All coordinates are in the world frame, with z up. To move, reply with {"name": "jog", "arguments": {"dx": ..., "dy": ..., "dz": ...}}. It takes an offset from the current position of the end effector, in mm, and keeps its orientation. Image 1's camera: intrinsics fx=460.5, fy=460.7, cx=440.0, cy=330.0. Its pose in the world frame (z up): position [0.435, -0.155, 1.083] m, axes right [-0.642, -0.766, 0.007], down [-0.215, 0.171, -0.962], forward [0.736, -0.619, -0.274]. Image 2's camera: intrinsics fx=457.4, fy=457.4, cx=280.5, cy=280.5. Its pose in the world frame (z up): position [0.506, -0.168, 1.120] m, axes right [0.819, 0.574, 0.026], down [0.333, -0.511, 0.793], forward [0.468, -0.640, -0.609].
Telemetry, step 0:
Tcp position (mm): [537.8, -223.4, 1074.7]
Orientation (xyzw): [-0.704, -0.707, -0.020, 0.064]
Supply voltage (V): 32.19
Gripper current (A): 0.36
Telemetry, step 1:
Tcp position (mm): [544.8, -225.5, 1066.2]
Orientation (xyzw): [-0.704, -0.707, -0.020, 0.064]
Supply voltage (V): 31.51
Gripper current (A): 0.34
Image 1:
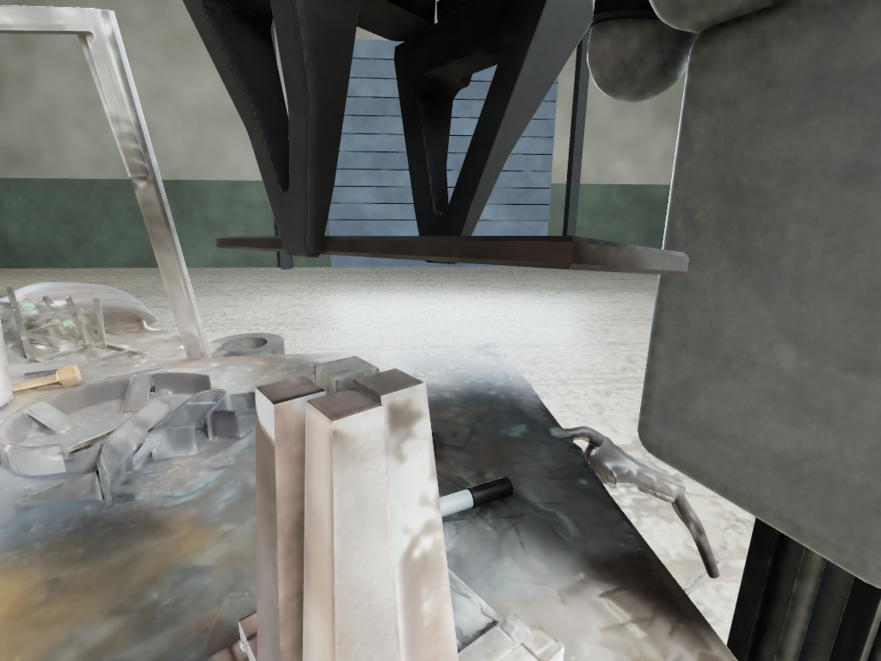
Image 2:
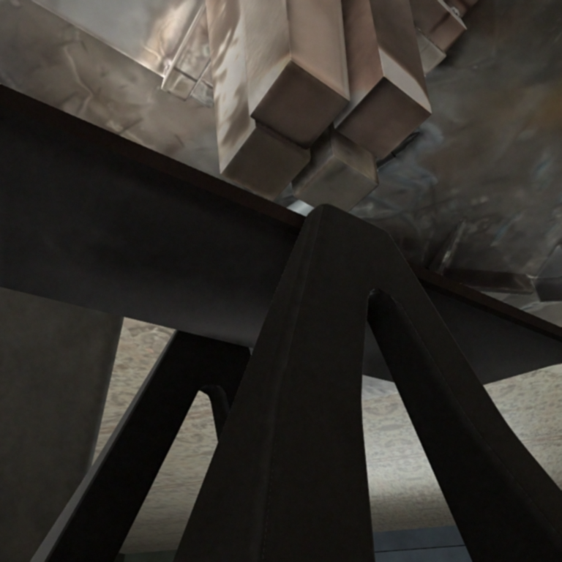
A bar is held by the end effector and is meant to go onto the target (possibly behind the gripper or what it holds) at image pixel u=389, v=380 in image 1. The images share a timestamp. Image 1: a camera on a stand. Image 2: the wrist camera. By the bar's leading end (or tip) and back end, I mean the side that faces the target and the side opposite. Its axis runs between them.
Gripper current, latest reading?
0.34 A
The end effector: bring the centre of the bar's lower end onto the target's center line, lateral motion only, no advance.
{"name": "jog", "arguments": {"dx": -0.6, "dy": -2.4, "dz": 0.0}}
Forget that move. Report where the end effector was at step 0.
[537.8, -223.4, 1074.7]
